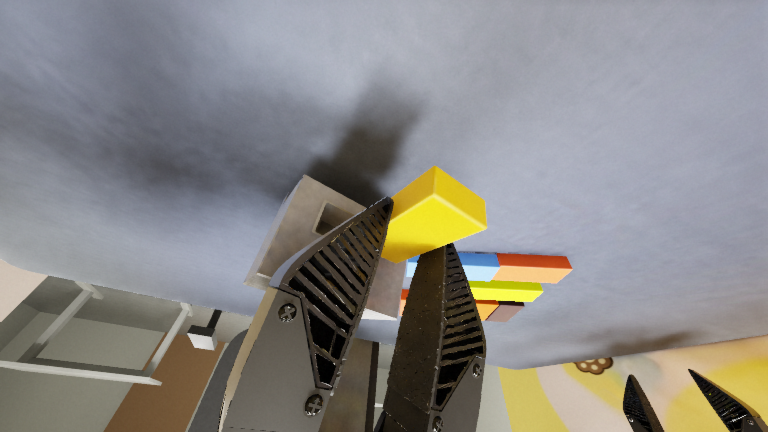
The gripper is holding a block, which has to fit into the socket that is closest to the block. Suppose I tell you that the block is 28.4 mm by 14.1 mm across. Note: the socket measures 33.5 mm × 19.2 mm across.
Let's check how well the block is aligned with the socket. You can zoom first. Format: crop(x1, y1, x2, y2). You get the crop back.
crop(250, 150, 470, 370)
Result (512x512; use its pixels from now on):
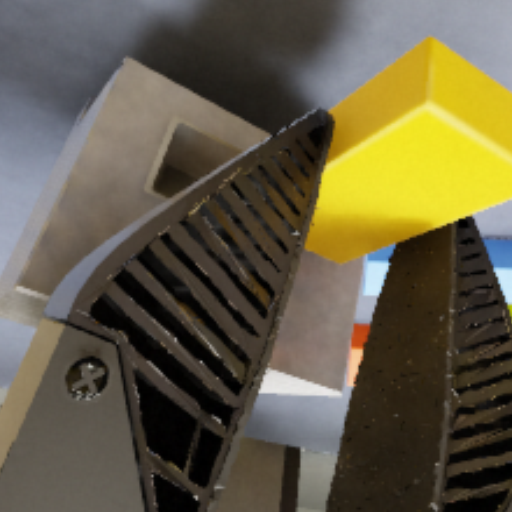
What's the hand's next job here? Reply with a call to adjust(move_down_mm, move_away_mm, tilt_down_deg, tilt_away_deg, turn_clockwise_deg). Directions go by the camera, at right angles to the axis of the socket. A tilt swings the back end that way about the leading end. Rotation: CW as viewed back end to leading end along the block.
adjust(-14.6, -5.3, 4, -2, 0)
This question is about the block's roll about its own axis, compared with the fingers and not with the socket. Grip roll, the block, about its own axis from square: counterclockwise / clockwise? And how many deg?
1 degree counterclockwise
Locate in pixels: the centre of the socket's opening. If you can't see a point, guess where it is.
(226, 183)
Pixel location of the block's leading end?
(297, 216)
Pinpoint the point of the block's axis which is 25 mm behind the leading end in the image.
(364, 180)
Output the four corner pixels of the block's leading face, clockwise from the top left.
(251, 166), (348, 213), (340, 266), (237, 220)
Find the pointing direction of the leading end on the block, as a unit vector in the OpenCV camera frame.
[-0.56, 0.38, 0.74]
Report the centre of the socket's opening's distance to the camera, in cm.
13.8 cm
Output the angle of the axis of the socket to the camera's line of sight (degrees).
31
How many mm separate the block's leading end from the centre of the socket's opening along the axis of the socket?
13.2 mm
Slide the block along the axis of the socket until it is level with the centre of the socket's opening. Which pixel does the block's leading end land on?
(268, 228)
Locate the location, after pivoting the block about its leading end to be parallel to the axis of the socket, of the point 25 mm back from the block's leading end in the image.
(365, 189)
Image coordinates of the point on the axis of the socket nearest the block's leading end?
(252, 168)
